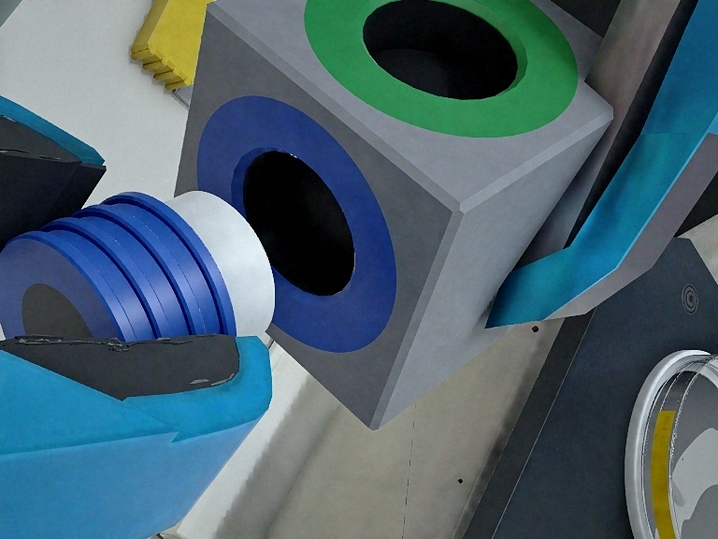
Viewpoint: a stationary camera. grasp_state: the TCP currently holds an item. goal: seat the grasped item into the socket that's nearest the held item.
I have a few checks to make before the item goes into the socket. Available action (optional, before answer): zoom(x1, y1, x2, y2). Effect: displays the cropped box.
zoom(0, 20, 390, 410)
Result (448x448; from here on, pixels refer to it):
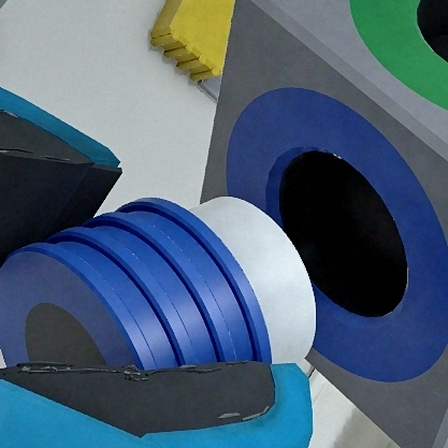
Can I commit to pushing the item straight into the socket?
Not yet. Tilt the item's rear end 3° down in the image, pivoting on its leading end. Then slide it straight in.
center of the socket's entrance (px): (334, 239)
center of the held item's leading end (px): (255, 281)
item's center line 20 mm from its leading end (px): (165, 326)
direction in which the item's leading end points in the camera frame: [0.68, -0.37, 0.63]
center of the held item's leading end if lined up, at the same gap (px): (257, 283)
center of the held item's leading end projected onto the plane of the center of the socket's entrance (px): (332, 237)
